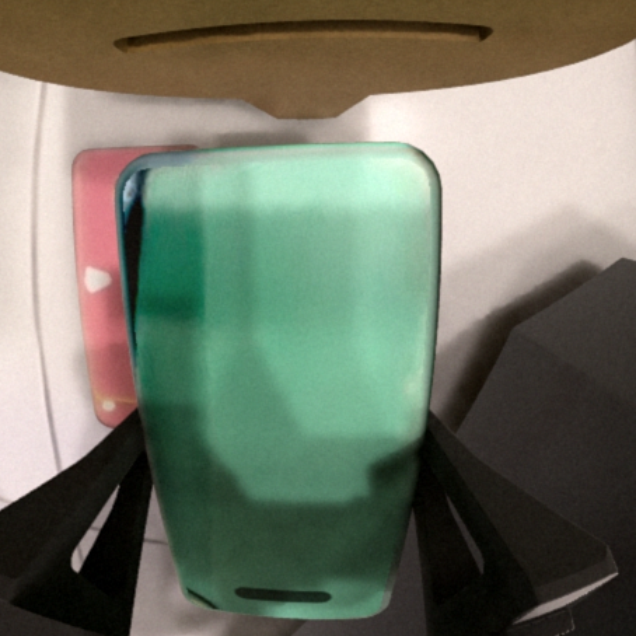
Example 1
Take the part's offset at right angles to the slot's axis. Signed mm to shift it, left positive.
-7.9 mm
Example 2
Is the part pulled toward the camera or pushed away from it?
pushed
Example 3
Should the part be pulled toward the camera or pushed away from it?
pulled
